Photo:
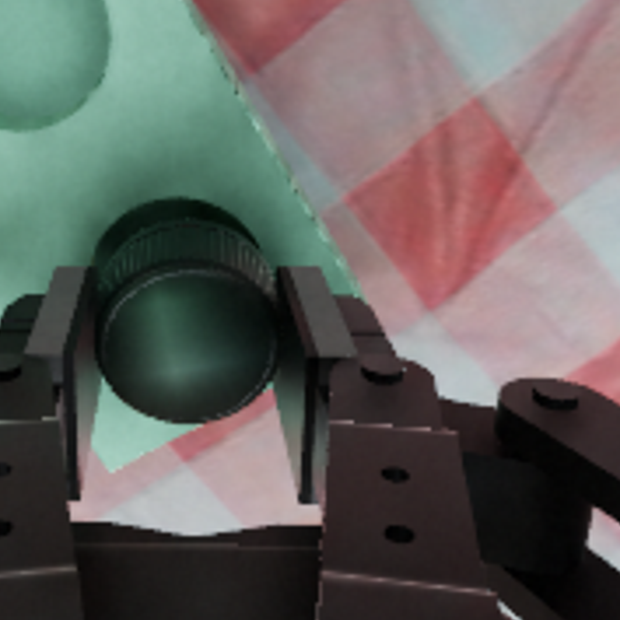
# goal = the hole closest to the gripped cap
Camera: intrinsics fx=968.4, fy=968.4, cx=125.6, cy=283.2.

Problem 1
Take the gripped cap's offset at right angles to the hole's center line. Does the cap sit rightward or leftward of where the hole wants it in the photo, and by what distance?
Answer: Rightward, 1.7 mm

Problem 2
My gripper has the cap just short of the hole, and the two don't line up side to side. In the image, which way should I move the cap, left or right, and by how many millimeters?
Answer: Left, 1.7 mm

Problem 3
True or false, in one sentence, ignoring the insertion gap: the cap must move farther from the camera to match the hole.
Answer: False, it must not move farther from the camera.
